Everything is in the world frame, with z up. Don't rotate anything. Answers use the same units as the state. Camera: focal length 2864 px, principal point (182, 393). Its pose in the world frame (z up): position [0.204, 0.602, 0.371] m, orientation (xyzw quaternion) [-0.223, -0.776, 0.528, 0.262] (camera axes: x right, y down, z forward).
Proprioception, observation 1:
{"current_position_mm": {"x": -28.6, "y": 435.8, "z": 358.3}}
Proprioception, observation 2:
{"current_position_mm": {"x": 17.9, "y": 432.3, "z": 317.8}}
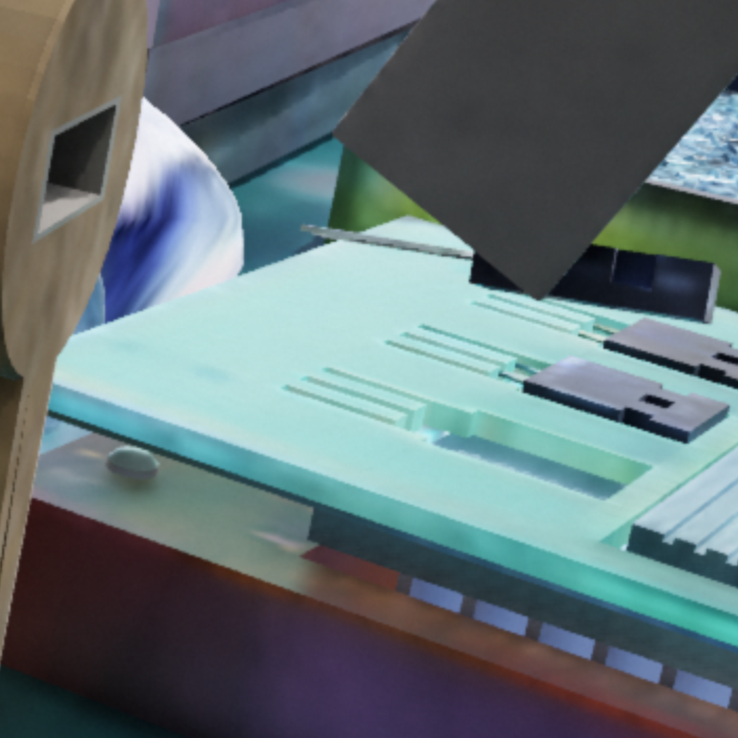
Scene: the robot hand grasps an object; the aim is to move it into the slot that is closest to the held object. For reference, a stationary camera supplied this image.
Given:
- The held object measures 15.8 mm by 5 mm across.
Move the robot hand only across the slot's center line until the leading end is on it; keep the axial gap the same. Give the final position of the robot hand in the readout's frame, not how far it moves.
{"x": 17.7, "y": 432.1, "z": 318.6}
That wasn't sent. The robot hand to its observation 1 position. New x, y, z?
{"x": -28.6, "y": 435.8, "z": 358.3}
